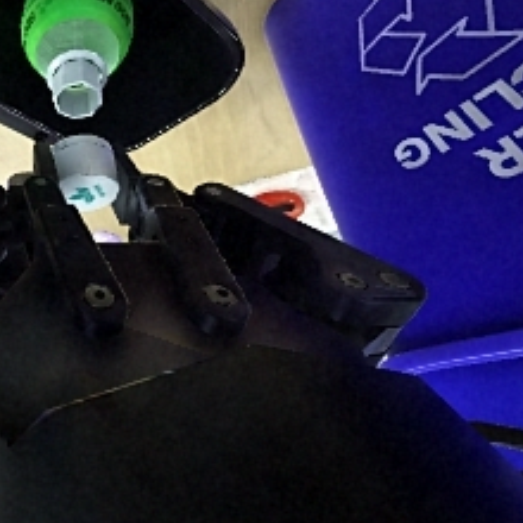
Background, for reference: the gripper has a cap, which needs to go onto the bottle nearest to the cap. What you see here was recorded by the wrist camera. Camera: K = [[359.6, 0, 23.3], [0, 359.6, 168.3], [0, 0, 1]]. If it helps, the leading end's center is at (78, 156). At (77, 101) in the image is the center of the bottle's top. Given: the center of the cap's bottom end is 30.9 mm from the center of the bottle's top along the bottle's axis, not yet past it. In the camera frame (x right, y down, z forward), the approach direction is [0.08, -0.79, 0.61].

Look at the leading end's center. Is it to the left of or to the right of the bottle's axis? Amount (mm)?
right, 0.2 mm

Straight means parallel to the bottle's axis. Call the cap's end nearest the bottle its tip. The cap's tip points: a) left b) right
a

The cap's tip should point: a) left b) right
b

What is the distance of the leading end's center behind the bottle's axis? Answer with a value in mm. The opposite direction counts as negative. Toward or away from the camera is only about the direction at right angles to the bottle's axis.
5.3

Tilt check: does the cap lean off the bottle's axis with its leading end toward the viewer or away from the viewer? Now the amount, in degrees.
toward, 2 degrees

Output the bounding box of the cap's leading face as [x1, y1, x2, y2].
[46, 134, 112, 175]

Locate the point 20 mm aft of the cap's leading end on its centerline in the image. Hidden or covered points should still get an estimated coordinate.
(84, 193)

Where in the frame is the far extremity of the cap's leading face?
(79, 175)

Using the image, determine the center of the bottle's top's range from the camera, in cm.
18.2 cm

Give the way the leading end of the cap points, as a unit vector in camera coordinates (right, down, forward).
[-0.02, -0.80, 0.60]

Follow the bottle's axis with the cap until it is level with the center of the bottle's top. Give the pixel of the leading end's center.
(78, 109)

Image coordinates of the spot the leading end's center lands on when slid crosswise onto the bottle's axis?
(78, 148)
